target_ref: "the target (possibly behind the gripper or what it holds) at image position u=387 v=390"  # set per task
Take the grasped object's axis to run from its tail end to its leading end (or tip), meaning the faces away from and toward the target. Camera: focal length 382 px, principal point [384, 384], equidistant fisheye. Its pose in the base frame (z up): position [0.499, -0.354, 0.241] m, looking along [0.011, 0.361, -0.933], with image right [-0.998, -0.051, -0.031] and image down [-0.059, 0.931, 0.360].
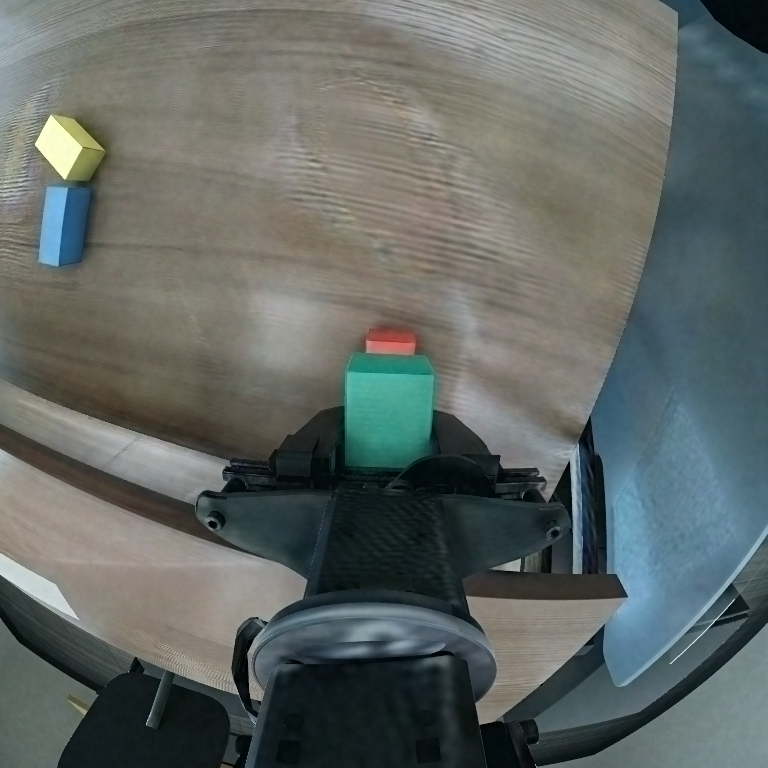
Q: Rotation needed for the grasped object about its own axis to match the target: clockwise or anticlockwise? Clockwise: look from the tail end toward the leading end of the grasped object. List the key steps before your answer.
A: Across its leading end, its midline runs from [351, 423] to [422, 425]
Matched to the target, that would run from [351, 422] to [422, 426]
So it's rolled about 2° anticlockwise
Answer: Clockwise

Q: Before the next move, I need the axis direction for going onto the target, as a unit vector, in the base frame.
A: [0.00, 0.00, -1.00]

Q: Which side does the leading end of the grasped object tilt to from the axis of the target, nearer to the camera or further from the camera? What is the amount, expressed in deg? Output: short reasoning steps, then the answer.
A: If it were straight, the grasped object would be seen about 27° from end-on
It's seen about 23° from end-on
Its tail end leans 27 - 23 = 4° nearer to the camera, so its leading end points further from the camera
Answer: 4° further

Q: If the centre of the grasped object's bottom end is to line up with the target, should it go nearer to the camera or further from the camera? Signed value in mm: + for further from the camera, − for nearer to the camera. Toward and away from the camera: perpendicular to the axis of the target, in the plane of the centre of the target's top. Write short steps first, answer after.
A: Leading end at [386, 424], target at [387, 390]
Gap along the axis ≈ 70.6 mm
Pushed straight on, it lands at [389, 369]
Its miss has a component of 21.0 px nearer to the camera
Scale that way ≈ 1.59 px/mm
Offset = 21.0 / 1.59 = 13.2 mm
Answer: 13.2

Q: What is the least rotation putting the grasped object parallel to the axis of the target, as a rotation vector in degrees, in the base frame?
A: [-5, 1, 0]

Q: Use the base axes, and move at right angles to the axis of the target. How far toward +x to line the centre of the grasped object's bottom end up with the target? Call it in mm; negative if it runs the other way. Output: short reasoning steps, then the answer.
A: Move to the right ≈ -0.4 mm, along [-1.00, 0.00, 0.00]
Move further from the camera ≈ 13.3 mm, along [0.00, 1.00, 0.00]
x: -0.4 × -1.0 + 13.3 × 0.0 = 0.4 mm
Answer: 0.4

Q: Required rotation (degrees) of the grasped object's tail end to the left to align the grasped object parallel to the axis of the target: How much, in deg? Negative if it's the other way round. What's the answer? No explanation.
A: 1

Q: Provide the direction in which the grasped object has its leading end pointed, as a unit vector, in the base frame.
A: [0.02, 0.08, -1.00]

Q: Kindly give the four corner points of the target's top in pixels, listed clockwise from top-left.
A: [365, 338], [417, 342], [407, 436], [361, 433]

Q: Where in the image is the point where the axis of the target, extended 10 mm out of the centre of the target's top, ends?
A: [387, 396]

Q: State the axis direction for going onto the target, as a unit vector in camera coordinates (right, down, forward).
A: [0.03, -0.36, 0.93]

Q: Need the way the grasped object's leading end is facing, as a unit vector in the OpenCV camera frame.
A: [0.01, -0.29, 0.96]

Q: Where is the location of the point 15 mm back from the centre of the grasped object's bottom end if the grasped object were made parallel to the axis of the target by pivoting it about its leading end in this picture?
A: [385, 442]
